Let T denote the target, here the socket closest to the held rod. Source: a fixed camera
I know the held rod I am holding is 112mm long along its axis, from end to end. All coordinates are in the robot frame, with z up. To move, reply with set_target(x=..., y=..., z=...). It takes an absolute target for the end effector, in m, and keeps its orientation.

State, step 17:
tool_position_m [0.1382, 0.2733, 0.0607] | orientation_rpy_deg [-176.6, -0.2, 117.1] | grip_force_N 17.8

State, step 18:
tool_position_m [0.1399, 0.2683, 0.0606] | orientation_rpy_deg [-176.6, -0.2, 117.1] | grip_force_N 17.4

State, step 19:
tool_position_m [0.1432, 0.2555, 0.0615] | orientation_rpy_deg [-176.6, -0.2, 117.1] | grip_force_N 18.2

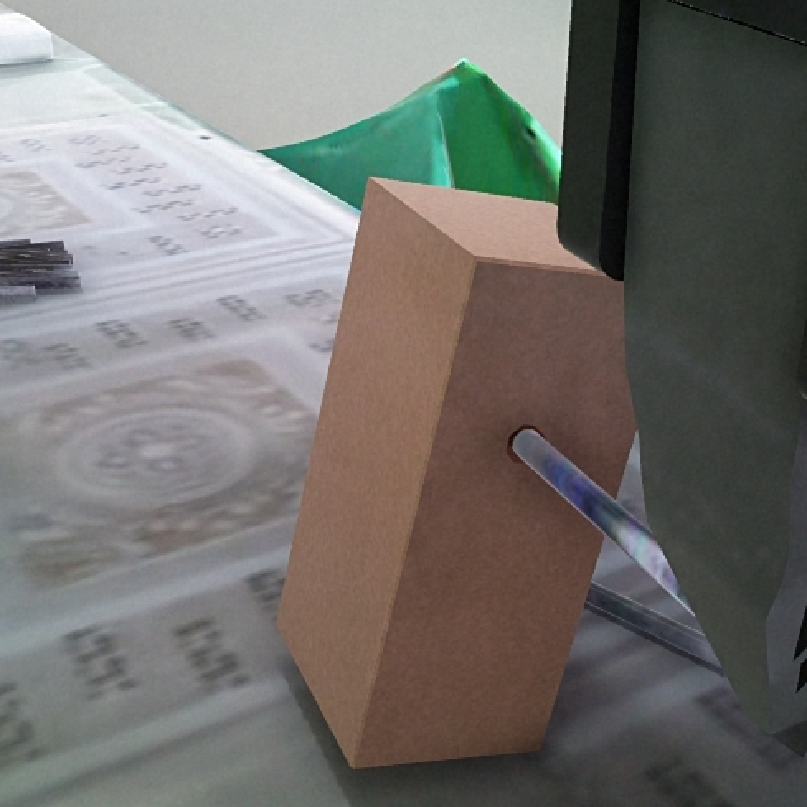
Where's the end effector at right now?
[0.1432, 0.2555, 0.0615]
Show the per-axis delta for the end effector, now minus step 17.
[0.0050, -0.0178, 0.0008]
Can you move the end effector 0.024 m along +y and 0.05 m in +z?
set_target(x=0.1432, y=0.2795, z=0.1115)
